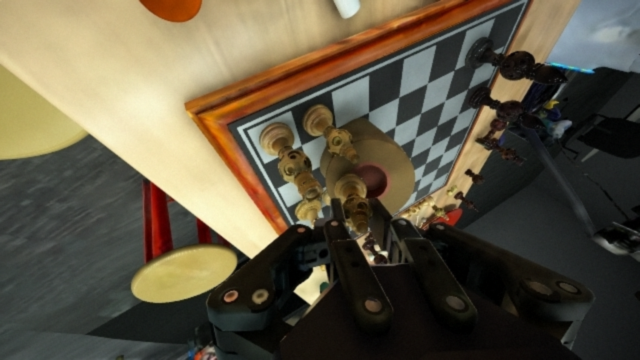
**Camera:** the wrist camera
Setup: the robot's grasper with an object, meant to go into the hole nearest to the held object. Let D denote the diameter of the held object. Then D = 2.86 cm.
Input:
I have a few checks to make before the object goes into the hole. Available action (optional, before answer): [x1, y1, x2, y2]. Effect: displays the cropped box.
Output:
[300, 140, 410, 250]
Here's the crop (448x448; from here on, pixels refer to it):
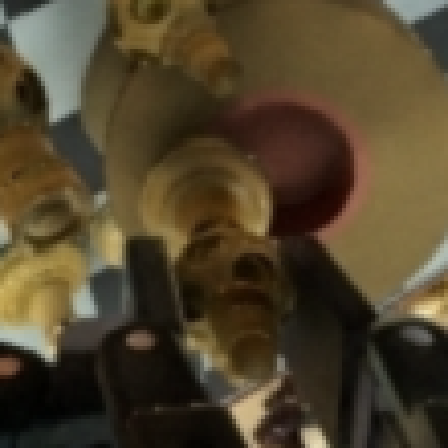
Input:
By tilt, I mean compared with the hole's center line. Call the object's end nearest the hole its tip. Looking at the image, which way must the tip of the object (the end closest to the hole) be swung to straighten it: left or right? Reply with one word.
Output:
right
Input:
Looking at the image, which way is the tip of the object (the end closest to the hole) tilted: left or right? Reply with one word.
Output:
left
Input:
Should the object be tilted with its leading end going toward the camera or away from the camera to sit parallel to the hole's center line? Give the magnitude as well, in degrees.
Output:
toward, 3°
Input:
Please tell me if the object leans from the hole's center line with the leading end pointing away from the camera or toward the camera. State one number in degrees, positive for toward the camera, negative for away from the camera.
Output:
-3
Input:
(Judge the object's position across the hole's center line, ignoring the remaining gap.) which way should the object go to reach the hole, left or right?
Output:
right
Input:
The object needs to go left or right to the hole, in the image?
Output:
Right
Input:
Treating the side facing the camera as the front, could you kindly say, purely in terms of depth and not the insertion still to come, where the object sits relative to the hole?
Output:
Behind it
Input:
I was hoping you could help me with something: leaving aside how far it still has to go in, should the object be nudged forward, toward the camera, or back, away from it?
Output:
forward
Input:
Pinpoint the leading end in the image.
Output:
(203, 196)
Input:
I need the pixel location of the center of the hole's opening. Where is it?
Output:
(279, 173)
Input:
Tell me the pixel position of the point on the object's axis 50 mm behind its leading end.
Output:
(240, 306)
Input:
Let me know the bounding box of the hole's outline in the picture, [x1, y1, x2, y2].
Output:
[204, 102, 355, 239]
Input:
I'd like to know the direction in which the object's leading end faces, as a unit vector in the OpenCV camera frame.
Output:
[0.01, -0.33, 0.94]
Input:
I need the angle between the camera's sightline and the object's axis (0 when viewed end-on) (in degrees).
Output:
22°
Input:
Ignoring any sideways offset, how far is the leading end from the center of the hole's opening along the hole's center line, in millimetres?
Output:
9.3 mm
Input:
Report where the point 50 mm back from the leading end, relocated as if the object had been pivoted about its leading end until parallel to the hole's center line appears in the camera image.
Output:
(191, 319)
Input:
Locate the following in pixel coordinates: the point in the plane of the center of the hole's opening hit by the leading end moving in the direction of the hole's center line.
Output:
(205, 180)
